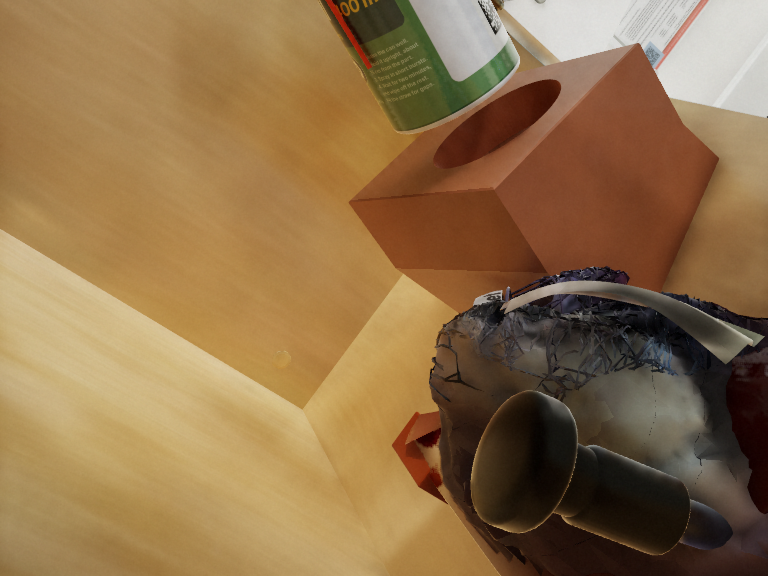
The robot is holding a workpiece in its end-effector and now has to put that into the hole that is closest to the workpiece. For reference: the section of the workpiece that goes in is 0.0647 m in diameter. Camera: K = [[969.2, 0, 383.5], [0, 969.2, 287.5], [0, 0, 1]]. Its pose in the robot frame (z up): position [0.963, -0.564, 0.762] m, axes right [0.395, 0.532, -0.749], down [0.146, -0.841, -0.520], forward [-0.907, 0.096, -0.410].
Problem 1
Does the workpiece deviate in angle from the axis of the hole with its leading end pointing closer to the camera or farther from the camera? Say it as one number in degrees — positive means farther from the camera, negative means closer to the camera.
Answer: 1
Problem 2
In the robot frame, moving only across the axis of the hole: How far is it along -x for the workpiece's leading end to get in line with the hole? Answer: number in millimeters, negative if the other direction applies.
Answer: -2.2
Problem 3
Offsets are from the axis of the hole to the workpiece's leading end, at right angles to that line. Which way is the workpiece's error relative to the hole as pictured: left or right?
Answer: Left
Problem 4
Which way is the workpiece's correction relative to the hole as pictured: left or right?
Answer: Right
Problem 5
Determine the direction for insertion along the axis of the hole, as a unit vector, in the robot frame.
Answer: [0.00, -0.30, -0.95]
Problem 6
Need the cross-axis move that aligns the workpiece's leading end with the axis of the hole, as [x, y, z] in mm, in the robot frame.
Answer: [2.2, 7.4, -2.4]
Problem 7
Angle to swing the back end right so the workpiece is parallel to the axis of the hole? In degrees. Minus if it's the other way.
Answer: -3
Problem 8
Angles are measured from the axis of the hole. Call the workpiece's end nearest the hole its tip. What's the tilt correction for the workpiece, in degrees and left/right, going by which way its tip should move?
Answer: 3° right
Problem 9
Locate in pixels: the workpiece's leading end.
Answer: [457, 96]
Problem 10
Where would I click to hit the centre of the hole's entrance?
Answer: [495, 123]
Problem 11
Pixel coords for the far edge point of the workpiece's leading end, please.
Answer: [448, 80]
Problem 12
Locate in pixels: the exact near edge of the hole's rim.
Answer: [508, 142]
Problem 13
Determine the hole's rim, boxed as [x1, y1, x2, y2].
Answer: [433, 79, 561, 168]
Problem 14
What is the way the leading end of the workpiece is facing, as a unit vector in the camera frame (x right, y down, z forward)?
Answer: [0.50, 0.77, 0.39]
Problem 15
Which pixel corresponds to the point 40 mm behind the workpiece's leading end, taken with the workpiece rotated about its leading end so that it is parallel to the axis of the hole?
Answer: [409, 20]
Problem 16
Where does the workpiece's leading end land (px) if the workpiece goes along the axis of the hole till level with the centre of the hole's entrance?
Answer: [481, 133]
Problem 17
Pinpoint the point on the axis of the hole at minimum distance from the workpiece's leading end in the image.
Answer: [471, 85]
